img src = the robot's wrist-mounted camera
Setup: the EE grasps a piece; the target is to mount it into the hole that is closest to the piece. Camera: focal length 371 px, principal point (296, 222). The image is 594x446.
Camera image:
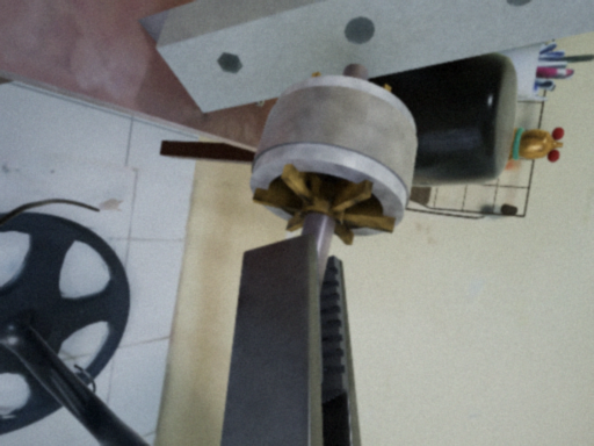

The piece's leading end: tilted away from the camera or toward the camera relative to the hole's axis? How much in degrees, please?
4 deg toward

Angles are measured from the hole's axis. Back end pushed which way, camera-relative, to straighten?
Toward the camera.

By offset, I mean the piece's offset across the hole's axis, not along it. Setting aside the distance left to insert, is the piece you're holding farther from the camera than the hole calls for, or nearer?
Nearer

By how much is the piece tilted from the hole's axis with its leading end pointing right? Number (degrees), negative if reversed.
11

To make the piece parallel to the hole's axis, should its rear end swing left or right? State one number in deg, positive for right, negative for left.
11
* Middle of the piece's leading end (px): (355, 73)
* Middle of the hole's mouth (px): (359, 31)
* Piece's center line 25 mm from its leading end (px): (343, 125)
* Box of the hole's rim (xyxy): [344, 16, 374, 44]
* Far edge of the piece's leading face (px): (356, 83)
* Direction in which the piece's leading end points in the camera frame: [0.24, -0.89, 0.38]
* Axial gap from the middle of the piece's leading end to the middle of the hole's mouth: 32.3 mm
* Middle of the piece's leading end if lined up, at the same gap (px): (360, 83)
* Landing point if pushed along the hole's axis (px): (355, 21)
